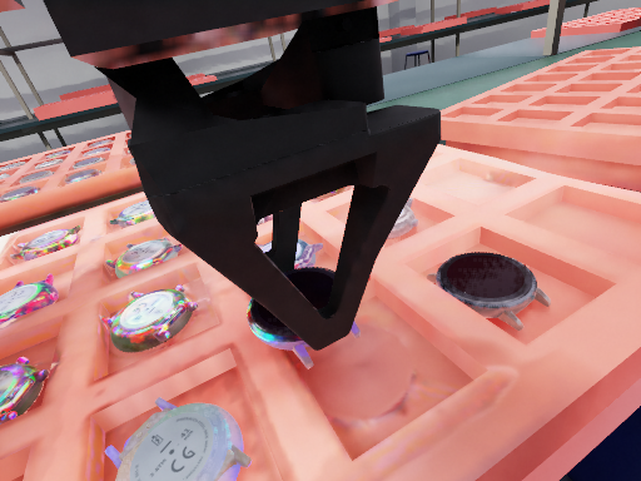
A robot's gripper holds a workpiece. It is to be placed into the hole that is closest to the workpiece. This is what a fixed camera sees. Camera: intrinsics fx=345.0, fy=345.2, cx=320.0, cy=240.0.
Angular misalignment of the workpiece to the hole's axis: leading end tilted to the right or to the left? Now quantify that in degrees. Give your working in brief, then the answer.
Leading end at (303, 316)
10 mm back along its center line: (298, 298)
If it were straight, that would be at (298, 298)
The difference has a component of 0.4 px to the left
At about 2.5 px/mm, that's 0.4 / 2.5 = 0.2 mm
Its top leans asin(0.2 / 10) = 1° that way, so its leading end points to the right
Final answer: Right, 1 deg
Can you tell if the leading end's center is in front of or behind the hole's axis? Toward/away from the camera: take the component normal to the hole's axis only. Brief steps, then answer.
Leading end at (303, 316), hole at (366, 346)
Gap along the axis ≈ 10.9 mm
Pushed straight in, it lands at (308, 335)
Its miss has a component of 23.5 px away from the viewer
Scale that way ≈ 1.84 px/mm
Offset = 23.5 / 1.84 = 12.8 mm
Final answer: Behind
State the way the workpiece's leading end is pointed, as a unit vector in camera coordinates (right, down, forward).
[0.19, 0.83, 0.52]
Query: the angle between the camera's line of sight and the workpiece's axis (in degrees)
47 deg
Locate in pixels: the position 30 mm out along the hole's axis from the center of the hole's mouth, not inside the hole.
(357, 288)
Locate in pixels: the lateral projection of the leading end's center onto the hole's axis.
(363, 326)
